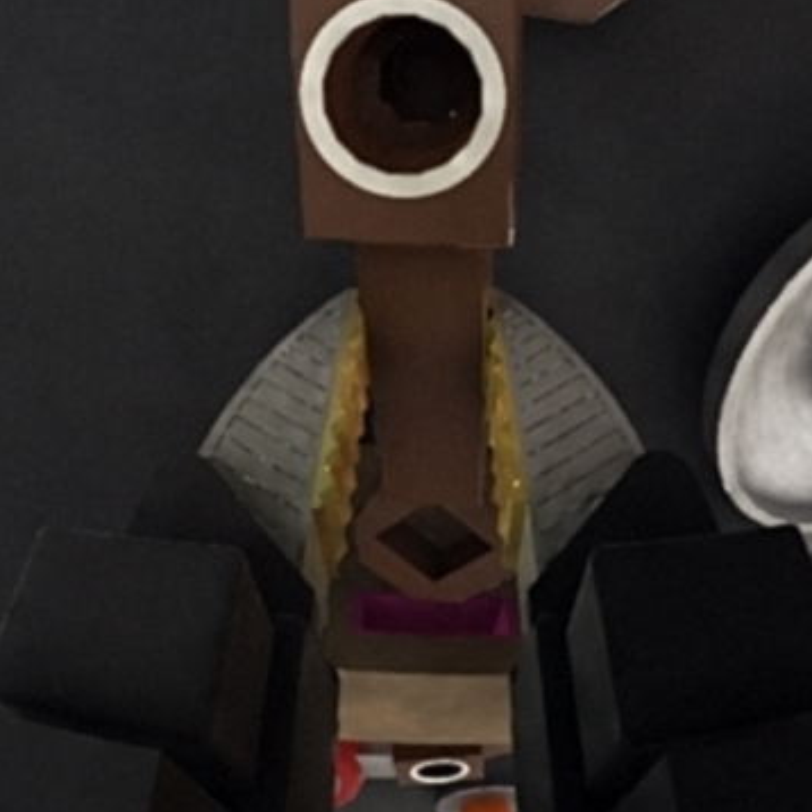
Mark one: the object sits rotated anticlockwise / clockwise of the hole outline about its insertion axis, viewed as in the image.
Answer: clockwise

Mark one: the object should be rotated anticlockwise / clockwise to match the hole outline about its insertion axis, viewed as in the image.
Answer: anticlockwise

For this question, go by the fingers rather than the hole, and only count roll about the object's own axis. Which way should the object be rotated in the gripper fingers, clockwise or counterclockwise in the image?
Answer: Counterclockwise

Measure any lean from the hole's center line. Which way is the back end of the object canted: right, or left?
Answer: It's canted left.

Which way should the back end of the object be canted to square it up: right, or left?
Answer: It should be canted right.

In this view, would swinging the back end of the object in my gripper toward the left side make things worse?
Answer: Yes
